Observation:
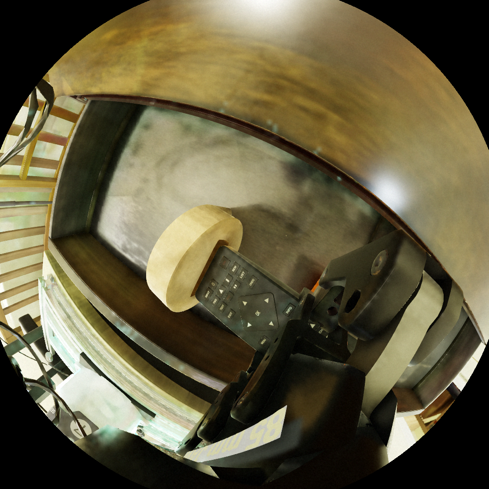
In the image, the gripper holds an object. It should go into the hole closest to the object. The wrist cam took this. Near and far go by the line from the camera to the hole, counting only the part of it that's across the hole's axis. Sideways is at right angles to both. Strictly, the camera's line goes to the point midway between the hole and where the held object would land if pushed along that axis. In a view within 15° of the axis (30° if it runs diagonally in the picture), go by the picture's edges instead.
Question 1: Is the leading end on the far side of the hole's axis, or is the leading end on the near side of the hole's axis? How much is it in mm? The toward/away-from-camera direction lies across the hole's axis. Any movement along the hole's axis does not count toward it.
Unclear from this view: probably between 6.0 mm to the near side and 4.0 mm to the far side. I'd look again from closer, or from another side.
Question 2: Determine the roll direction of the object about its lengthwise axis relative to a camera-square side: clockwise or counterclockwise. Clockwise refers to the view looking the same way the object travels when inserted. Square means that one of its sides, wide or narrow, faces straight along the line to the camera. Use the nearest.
counterclockwise
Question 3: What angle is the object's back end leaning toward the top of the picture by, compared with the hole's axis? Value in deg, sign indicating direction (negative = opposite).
-3
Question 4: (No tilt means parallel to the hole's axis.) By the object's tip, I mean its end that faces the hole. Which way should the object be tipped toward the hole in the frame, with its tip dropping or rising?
dropping
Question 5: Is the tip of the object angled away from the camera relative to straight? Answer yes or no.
yes
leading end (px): (211, 270)
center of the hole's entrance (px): (209, 268)
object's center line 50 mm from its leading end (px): (259, 308)
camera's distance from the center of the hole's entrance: 14.9 cm
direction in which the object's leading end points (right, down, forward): [-0.77, -0.53, 0.37]
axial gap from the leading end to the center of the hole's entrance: 1.2 mm
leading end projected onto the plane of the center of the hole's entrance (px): (210, 269)
